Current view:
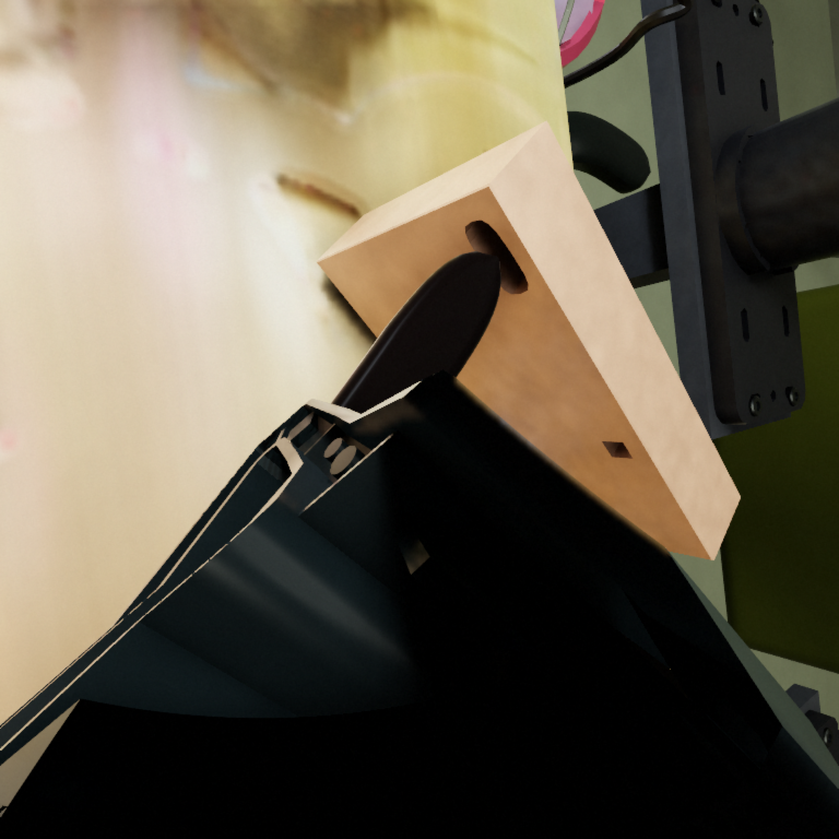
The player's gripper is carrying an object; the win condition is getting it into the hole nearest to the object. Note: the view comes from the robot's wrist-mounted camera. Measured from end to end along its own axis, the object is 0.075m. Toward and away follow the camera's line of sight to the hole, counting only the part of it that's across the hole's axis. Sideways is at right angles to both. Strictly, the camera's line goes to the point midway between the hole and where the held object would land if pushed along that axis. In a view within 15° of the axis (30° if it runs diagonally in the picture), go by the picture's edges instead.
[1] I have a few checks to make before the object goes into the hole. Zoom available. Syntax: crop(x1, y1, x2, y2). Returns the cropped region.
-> crop(250, 110, 640, 500)
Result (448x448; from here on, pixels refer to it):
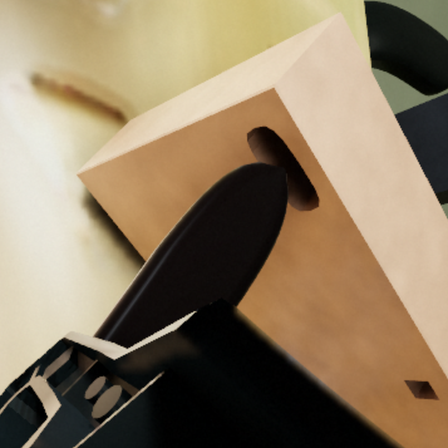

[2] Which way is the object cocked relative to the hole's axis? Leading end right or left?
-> Left

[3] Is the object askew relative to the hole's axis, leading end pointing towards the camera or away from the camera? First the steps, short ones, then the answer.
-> If it were straight, the object would be seen about 50° from end-on
It's seen about 52° from end-on
Its rear end leans 52 - 50 = 2° away from the camera, so its leading end points towards the camera
Final answer: Towards

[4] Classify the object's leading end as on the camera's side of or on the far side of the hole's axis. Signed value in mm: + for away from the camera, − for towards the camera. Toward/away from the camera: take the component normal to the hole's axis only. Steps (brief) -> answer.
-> Leading end at [274, 173], hole at [283, 170]
Gap along the axis ≈ 6.5 mm
Pushed straight in, it lands at [293, 150]
Its miss has a component of 22.0 px towards the camera
Scale that way ≈ 4.01 px/mm
Offset = 22.0 / 4.01 = 5.5 mm
Final answer: -5.5

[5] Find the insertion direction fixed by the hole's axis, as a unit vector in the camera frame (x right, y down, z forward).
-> [0.56, -0.72, 0.41]

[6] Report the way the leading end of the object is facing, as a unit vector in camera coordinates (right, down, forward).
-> [0.55, -0.75, 0.37]

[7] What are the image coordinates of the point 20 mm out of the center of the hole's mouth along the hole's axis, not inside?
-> [222, 244]

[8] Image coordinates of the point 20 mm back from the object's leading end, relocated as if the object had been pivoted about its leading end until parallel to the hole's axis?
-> [208, 253]
